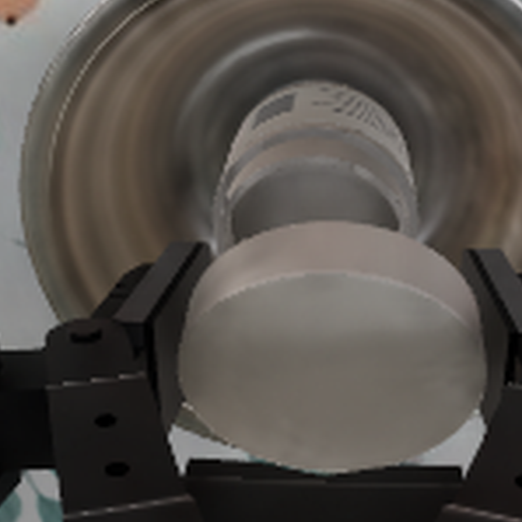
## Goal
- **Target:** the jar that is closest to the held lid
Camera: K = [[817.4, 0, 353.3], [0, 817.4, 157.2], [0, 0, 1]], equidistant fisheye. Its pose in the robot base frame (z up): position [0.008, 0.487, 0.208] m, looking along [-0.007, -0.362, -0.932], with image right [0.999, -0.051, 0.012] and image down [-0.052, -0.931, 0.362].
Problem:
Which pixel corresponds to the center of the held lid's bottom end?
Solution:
(333, 334)

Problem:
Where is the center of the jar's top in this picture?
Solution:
(313, 247)

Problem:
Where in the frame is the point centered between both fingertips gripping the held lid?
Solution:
(334, 298)

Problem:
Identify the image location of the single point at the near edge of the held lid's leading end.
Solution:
(339, 220)

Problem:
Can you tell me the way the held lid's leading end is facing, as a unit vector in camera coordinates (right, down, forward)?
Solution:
[0.01, -0.56, 0.83]

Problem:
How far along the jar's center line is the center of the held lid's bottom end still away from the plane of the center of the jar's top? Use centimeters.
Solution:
3.91 cm

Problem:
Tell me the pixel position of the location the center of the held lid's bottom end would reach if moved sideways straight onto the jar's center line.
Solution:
(306, 349)

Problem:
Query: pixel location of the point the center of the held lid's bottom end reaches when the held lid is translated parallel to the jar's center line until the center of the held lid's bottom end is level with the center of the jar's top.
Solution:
(335, 234)

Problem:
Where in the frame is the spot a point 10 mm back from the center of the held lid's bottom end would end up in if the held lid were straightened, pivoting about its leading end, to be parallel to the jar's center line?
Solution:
(332, 368)

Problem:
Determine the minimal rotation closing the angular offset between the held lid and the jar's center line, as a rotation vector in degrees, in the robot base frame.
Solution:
[-13, 2, 0]

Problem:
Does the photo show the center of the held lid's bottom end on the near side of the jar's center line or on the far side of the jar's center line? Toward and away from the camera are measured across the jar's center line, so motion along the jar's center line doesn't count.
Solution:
near side

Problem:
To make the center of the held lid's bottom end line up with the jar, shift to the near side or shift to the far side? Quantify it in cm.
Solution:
0.34 cm to the far side

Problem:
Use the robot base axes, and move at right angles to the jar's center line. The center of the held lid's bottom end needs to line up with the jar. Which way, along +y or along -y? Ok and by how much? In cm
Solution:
0.29 cm -y

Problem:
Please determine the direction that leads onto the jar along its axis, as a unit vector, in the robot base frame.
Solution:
[0.00, 0.00, -1.00]

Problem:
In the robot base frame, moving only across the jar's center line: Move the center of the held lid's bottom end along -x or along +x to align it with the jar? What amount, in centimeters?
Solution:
0.49 cm -x

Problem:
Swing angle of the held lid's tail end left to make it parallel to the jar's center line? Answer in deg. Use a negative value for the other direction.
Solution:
0

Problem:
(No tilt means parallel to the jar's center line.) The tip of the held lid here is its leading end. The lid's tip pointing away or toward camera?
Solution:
toward

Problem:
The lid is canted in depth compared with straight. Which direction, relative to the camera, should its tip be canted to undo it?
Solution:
Away from the camera

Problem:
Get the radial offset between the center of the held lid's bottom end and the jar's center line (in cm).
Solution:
0.57
